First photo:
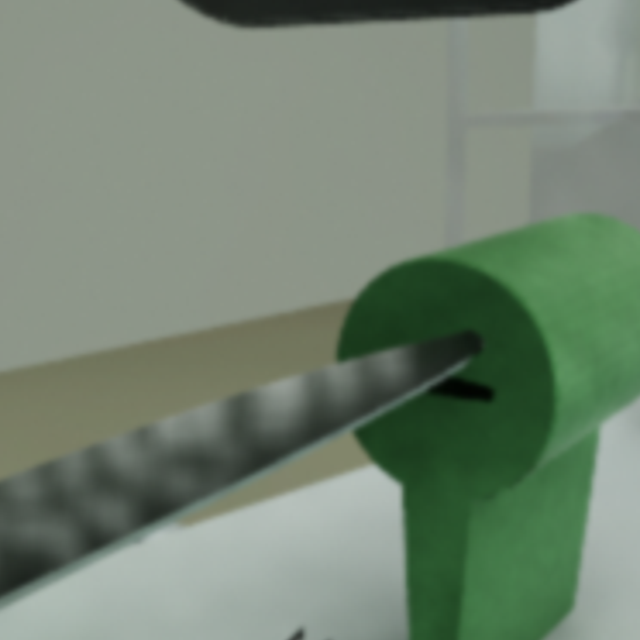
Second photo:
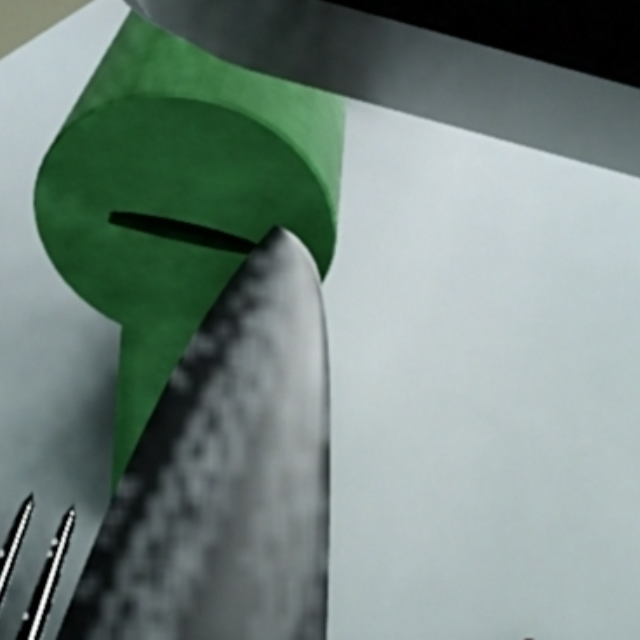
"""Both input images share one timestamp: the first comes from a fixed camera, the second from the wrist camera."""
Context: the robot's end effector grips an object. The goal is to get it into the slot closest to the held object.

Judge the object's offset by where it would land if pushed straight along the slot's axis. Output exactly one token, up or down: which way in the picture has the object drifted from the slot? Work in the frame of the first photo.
up
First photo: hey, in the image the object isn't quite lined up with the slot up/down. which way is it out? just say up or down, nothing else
up
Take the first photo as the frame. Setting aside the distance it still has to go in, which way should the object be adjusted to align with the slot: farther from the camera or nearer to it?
Farther
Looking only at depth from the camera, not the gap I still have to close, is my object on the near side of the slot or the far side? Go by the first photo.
It's on the near side.
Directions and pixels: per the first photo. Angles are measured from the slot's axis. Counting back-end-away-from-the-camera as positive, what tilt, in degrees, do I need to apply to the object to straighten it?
-2 degrees
